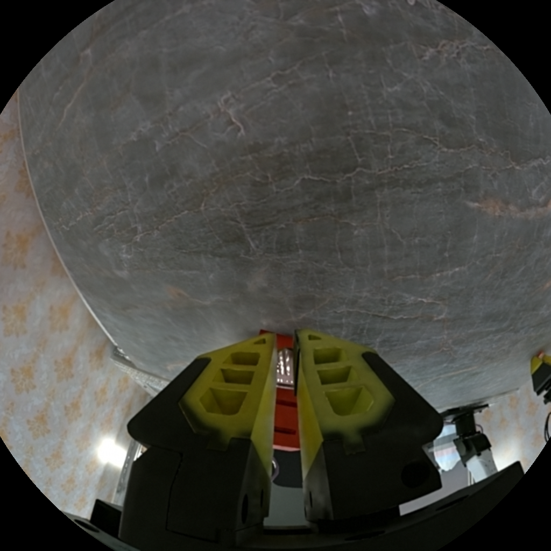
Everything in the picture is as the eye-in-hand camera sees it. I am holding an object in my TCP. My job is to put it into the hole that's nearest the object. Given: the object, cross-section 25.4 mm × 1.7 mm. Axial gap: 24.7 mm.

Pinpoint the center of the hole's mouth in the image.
(281, 402)
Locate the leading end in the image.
(287, 387)
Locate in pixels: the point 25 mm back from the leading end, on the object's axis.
(286, 371)
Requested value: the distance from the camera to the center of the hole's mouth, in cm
16.7 cm
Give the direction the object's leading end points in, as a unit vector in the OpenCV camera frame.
[0.06, 0.76, 0.65]
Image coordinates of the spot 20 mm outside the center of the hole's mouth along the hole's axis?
(288, 395)
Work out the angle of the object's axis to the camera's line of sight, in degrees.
20 degrees
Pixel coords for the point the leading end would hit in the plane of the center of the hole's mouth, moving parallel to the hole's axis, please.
(278, 397)
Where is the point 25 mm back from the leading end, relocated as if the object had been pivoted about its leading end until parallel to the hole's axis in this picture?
(299, 373)
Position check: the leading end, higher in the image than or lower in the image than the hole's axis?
Higher
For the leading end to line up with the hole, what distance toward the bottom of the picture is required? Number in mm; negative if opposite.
+4
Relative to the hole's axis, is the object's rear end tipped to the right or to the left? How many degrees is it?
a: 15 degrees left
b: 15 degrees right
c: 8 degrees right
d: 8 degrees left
a
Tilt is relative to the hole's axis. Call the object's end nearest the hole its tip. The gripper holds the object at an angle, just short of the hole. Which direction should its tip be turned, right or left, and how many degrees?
Left, 15 degrees
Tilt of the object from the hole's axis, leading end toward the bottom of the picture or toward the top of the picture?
Down
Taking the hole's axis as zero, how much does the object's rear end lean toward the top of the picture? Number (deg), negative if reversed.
+2
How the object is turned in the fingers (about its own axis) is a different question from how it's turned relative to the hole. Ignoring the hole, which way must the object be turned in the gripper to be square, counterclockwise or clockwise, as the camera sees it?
It must be turned counterclockwise in the gripper.
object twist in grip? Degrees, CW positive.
+10°
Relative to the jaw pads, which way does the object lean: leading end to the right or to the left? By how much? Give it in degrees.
Right, 1 degree
